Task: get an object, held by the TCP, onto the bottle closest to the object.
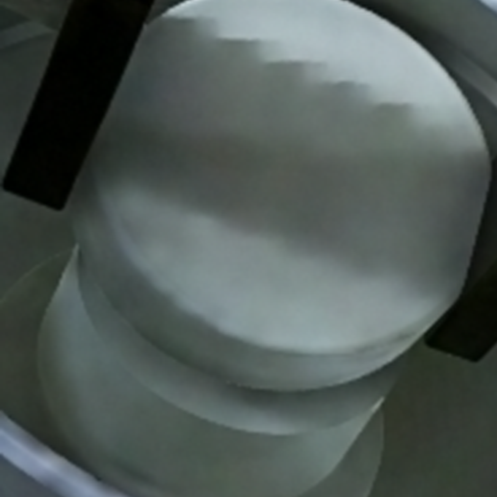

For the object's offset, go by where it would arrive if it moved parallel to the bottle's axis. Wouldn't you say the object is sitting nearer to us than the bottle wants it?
No

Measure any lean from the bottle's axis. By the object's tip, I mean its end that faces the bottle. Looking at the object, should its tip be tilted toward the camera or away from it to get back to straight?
toward
